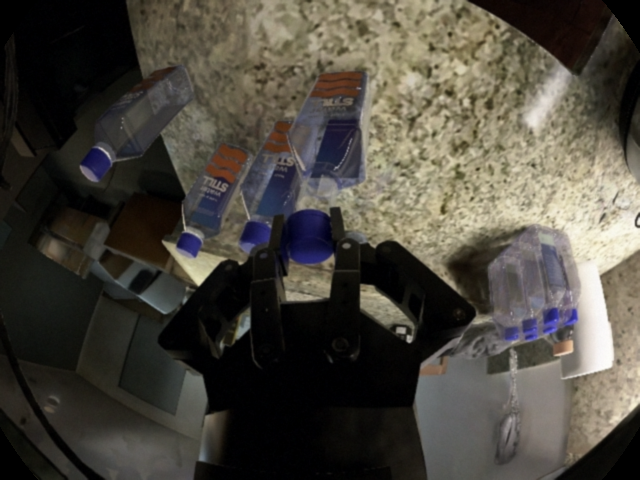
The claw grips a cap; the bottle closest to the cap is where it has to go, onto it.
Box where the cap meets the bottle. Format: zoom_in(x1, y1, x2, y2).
zoom_in(240, 170, 340, 270)
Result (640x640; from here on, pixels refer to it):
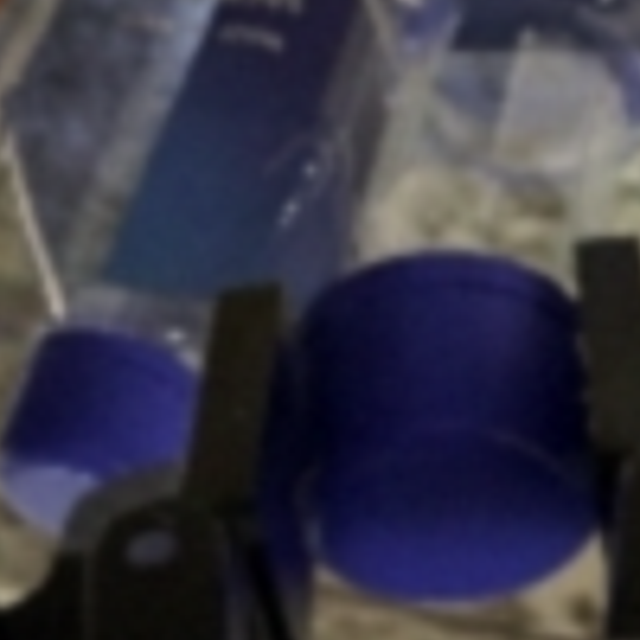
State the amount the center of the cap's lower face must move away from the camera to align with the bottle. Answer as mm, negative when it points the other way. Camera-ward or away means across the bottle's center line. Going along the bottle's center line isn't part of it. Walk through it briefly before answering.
Leading end at [441, 353], bottle at [479, 236]
Gap along the axis ≈ 12.9 mm
Pushed straight on, it lands at [465, 257]
Its miss has a component of 24.4 px further from the camera
Scale that way ≈ 5.6 px/mm
Offset = 24.4 / 5.6 = 4.4 mm
Answer: -4.4
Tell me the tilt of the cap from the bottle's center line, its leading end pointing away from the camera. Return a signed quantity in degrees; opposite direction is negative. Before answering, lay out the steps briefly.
If it were straight, the cap would be seen about 57° from end-on
It's seen about 51° from end-on
Its rear end leans 57 - 51 = 6° nearer to the camera, so its leading end points further from the camera
Answer: 6
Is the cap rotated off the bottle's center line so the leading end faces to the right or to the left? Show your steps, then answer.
Leading end at [441, 353]
20 mm back along its center line: [448, 513]
If it were straight, that would be at [398, 518]
The difference has a component of 47.1 px to the right
At about 10.24 px/mm, that's 47.1 / 10.24 = 4.6 mm
Its rear end leans asin(4.6 / 20) = 13° that way, so its leading end points to the left
Answer: left
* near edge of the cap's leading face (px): [462, 250]
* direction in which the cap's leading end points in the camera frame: [-0.06, -0.81, 0.58]
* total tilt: 15 deg
